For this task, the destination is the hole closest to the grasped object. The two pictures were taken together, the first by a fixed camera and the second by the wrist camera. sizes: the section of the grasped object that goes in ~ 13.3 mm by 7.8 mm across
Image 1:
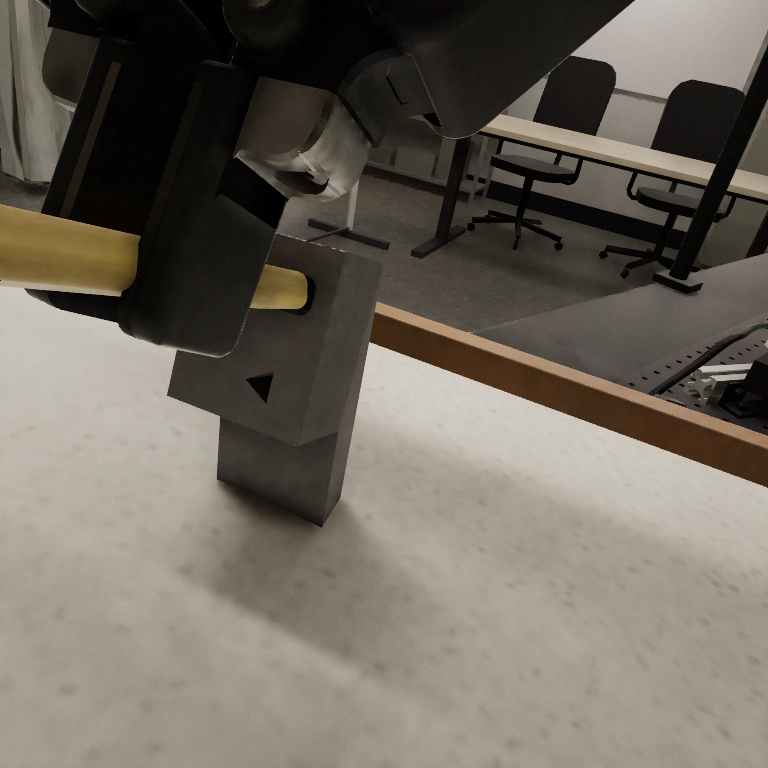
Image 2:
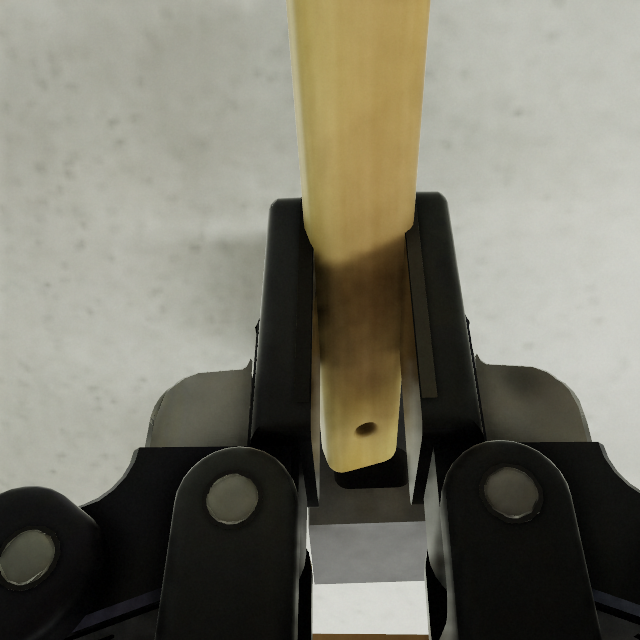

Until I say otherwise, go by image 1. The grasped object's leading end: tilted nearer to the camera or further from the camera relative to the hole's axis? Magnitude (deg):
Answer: 0 deg
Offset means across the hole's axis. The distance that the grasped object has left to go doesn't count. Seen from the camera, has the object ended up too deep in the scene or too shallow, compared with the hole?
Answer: Too shallow
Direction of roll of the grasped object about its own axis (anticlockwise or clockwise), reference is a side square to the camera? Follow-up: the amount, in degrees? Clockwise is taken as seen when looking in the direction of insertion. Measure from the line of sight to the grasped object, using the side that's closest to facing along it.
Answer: 8 deg anticlockwise
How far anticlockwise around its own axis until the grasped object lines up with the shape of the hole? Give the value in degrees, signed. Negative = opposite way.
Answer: -15
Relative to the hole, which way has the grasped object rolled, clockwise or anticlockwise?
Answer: Anticlockwise
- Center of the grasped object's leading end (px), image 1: (284, 291)
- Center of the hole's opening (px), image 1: (284, 290)
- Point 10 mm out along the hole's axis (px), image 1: (261, 287)
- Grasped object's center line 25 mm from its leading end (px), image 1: (216, 280)
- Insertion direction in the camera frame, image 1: [0.33, -0.08, 0.94]
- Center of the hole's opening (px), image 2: (371, 467)
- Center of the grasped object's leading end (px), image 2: (359, 454)
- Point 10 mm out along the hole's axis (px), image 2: (372, 436)
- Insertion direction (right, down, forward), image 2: [0.04, 0.71, 0.70]
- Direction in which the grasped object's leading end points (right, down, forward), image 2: [0.04, 0.71, 0.70]
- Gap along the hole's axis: 4.7 mm
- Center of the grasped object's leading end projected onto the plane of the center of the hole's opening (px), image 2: (359, 468)
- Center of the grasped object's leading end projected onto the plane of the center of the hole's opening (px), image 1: (294, 292)
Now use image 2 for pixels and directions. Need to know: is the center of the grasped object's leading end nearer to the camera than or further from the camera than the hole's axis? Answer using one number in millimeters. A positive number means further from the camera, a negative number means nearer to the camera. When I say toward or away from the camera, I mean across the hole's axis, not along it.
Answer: -0.4
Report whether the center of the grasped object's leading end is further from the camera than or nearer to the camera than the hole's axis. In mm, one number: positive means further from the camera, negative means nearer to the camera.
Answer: -0.4
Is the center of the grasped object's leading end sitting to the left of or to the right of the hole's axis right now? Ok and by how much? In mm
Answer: 2.4 mm left
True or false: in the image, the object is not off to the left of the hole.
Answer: False
